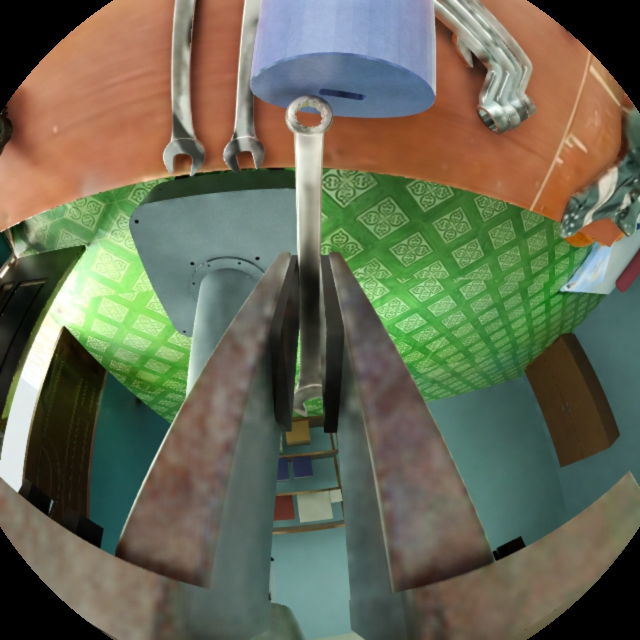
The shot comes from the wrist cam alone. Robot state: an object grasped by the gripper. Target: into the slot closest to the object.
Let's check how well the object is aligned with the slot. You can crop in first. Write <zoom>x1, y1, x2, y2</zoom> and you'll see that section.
<zoom>180, 50, 400, 270</zoom>
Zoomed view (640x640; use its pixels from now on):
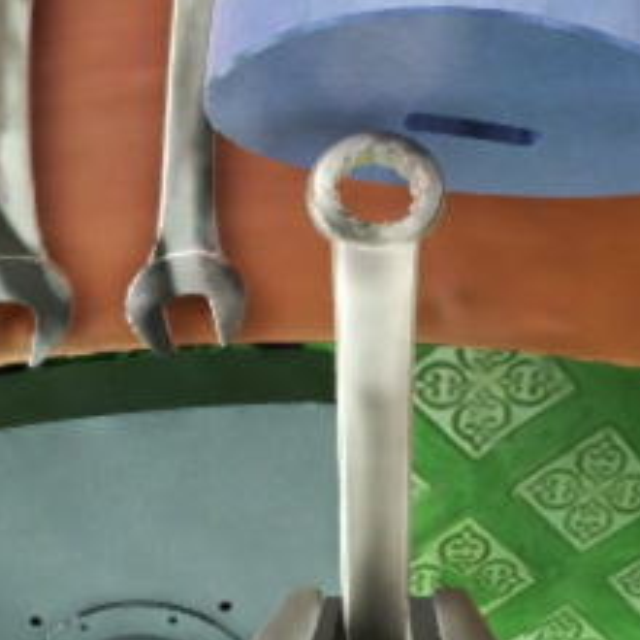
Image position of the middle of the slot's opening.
(472, 129)
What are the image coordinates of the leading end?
(375, 134)
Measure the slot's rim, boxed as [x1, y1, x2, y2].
[399, 111, 546, 147]
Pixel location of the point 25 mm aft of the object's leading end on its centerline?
(376, 338)
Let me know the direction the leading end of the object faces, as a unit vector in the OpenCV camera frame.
[0.00, -0.88, -0.47]
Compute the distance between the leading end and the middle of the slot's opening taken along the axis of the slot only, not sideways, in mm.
3
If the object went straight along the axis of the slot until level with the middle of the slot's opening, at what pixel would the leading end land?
(377, 112)
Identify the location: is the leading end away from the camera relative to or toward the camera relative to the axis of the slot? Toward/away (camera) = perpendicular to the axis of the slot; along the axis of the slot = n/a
Toward
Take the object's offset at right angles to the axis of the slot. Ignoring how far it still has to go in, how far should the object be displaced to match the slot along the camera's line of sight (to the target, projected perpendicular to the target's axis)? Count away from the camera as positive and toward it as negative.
+4 mm
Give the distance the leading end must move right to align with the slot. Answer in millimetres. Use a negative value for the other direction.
+11
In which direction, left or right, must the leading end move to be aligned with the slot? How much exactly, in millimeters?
11 mm right
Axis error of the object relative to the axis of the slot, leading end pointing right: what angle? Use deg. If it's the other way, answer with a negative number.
-4
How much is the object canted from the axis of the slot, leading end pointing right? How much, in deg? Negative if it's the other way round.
-4
